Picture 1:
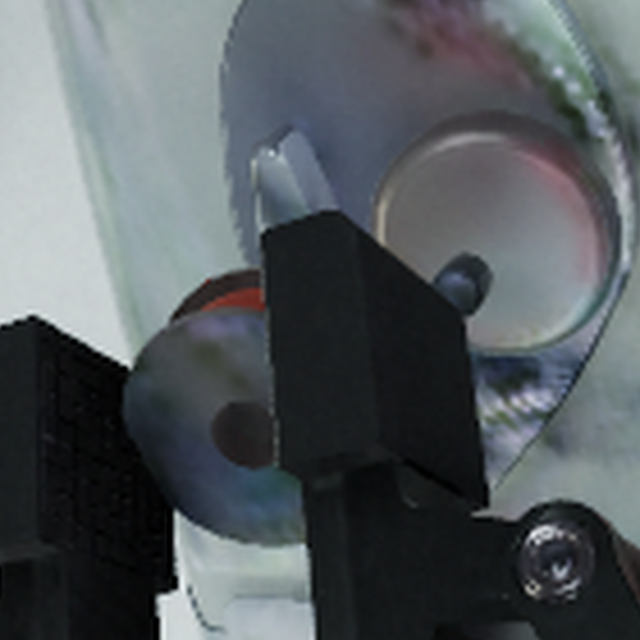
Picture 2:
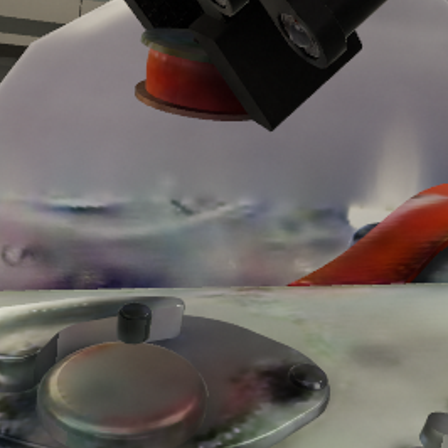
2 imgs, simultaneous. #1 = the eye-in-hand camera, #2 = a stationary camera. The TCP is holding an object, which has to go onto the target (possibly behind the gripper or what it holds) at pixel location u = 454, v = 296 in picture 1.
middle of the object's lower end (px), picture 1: (283, 382)
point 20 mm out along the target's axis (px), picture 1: (396, 385)
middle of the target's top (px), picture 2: (135, 309)
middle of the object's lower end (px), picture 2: (203, 100)
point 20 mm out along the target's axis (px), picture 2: (147, 195)
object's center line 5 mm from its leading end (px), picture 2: (207, 69)
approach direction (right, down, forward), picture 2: [-0.16, 0.94, 0.31]
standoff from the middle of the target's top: 34.9 mm
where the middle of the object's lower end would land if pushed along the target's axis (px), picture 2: (178, 298)
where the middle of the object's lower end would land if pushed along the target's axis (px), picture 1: (406, 226)

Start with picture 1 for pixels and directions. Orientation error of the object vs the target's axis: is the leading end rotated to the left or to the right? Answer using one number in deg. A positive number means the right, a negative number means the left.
-4.4

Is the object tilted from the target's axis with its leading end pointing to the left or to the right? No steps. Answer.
left

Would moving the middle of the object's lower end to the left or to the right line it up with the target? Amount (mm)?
5.1 mm right

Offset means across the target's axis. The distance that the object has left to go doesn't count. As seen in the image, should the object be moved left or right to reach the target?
Right

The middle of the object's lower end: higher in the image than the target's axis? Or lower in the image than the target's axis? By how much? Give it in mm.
7.0 mm higher
